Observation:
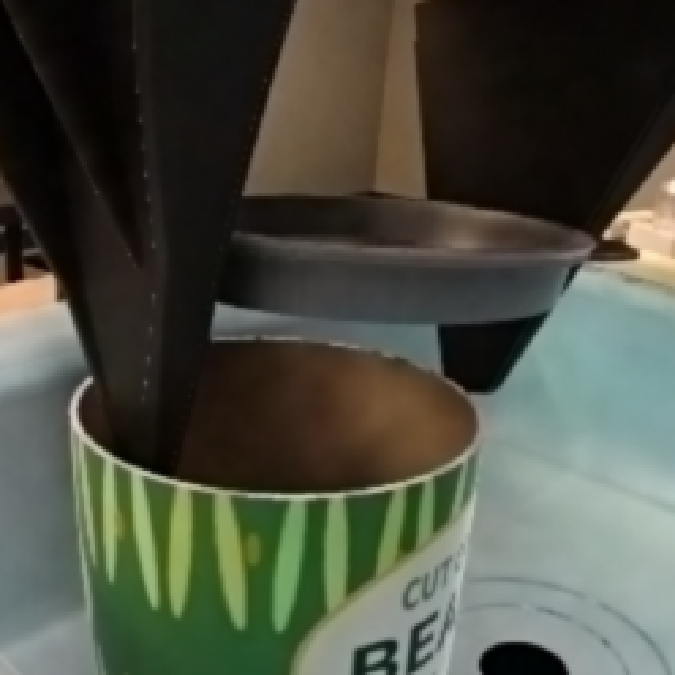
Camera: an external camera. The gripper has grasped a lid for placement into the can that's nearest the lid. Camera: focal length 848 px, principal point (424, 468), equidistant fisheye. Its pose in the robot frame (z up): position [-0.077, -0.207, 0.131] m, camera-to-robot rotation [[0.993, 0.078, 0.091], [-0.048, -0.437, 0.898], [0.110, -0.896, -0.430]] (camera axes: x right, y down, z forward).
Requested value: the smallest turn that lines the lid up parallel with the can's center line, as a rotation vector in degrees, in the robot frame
[3, 2, 0]

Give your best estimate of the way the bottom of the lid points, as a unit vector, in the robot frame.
[0.03, -0.04, -1.00]

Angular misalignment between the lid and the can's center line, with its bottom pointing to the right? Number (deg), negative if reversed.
1.4

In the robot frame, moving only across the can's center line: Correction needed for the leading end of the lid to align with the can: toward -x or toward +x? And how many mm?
11.5 mm -x

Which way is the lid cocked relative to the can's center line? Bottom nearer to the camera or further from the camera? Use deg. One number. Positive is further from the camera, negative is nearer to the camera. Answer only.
-2.6

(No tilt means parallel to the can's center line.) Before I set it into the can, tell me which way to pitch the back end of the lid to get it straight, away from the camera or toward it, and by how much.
Toward the camera by 2.6°

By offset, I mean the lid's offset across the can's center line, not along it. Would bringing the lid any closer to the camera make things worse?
No
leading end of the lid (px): (366, 277)
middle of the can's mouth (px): (278, 400)
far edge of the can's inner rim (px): (289, 339)
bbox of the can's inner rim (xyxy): [78, 339, 479, 495]
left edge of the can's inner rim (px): (84, 389)
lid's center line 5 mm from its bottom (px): (369, 244)
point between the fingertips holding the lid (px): (336, 427)
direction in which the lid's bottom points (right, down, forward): [-0.08, 0.92, 0.39]
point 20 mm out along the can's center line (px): (285, 268)
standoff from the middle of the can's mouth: 18.0 mm
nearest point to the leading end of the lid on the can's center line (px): (285, 282)
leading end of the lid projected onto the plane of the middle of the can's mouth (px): (356, 390)
